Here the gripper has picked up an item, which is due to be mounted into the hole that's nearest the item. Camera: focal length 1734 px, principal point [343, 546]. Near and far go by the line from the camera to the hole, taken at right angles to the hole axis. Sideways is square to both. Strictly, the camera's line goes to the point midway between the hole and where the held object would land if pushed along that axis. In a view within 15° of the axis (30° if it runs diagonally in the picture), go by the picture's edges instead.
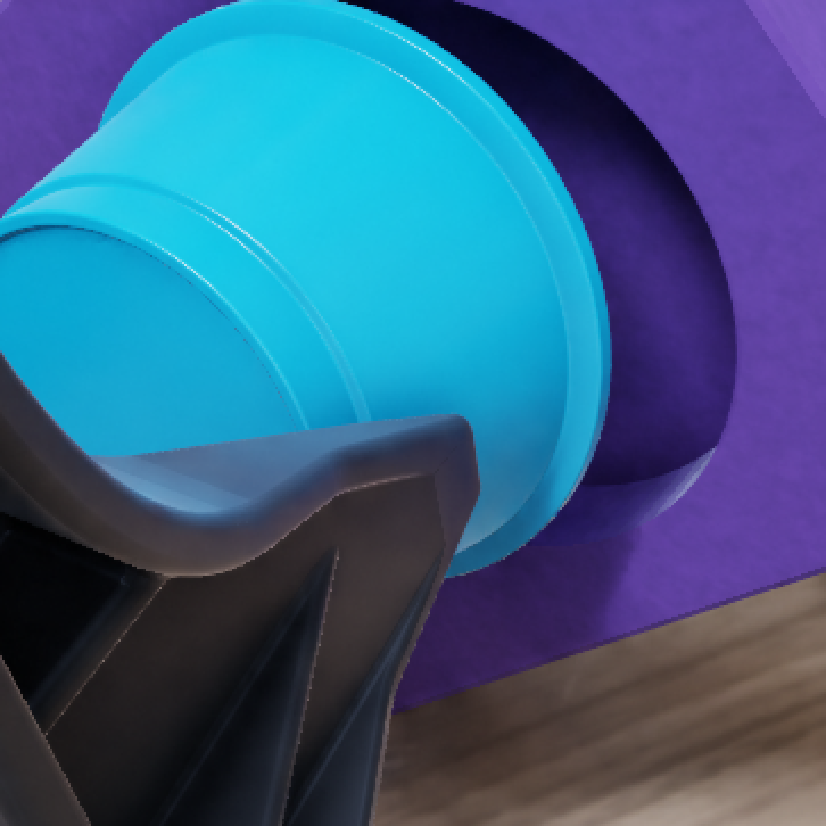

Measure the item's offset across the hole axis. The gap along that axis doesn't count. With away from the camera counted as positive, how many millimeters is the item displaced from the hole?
7.4 mm
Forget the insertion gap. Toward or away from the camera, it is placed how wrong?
Too far away from the camera
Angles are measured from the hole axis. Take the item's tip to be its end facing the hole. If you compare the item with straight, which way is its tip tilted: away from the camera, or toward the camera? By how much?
Away from the camera, 6 degrees
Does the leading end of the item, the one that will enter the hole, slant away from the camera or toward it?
away
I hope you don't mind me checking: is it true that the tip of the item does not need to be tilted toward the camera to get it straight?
No
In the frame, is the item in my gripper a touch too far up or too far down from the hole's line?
up
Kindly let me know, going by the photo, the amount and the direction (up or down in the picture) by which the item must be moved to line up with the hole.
Down, 8.4 mm
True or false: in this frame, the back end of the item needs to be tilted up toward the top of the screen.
False
